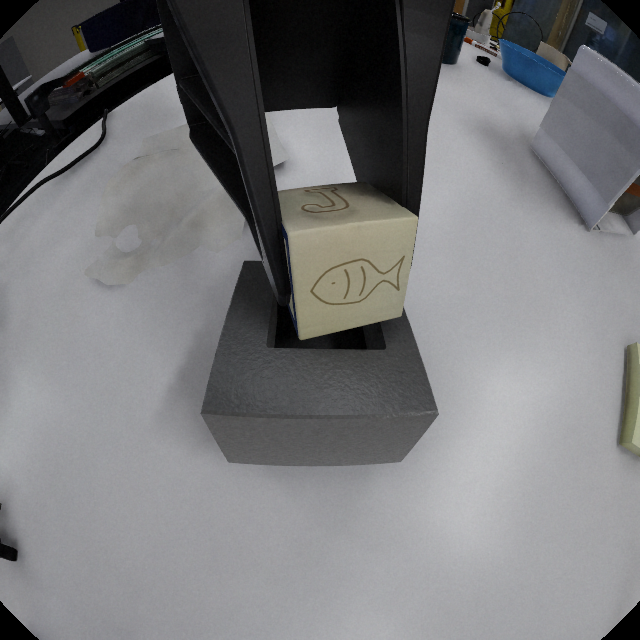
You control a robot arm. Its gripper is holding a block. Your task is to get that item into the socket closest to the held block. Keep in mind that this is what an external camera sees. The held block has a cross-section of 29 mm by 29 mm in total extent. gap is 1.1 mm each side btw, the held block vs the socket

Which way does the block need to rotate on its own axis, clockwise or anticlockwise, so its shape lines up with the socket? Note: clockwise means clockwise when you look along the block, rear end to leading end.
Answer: Clockwise
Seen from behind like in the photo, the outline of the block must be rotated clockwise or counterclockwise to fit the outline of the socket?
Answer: clockwise
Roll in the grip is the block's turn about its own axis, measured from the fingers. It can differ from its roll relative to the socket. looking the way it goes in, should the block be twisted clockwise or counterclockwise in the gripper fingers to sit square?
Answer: clockwise
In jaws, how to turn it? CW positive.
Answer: +2°
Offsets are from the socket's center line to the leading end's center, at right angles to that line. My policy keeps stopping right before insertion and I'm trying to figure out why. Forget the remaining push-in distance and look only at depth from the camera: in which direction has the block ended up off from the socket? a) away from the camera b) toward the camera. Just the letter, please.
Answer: a
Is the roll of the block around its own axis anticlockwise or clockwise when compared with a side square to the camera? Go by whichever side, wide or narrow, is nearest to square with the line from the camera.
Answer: Anticlockwise
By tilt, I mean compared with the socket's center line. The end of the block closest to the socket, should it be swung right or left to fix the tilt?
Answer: It should be swung left.
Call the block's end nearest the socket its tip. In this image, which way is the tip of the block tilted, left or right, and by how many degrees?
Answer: Right, 5 degrees
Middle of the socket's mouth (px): (324, 308)
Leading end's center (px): (335, 296)
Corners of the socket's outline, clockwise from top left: (276, 277), (368, 280), (387, 349), (265, 347)
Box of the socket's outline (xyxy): [265, 277, 387, 349]
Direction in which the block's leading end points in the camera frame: [0.03, 0.74, 0.67]
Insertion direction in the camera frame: [-0.06, 0.73, 0.68]
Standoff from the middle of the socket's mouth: 2.9 mm
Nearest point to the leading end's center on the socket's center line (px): (325, 301)
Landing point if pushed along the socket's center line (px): (334, 303)
